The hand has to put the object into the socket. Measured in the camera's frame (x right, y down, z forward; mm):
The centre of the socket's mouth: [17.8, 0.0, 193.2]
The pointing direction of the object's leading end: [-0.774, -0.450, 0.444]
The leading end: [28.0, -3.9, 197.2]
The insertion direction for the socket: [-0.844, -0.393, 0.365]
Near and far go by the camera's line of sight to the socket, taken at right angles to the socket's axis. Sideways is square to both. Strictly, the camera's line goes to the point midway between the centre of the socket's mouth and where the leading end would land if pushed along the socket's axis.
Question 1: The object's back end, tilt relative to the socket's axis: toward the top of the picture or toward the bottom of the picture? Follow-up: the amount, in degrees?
down, 4°
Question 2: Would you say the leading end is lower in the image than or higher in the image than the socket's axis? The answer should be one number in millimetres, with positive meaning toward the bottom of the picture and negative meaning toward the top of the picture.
-7.4
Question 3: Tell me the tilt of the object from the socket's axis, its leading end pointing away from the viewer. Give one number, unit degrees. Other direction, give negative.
5
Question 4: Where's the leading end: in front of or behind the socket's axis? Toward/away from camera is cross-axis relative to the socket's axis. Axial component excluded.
behind
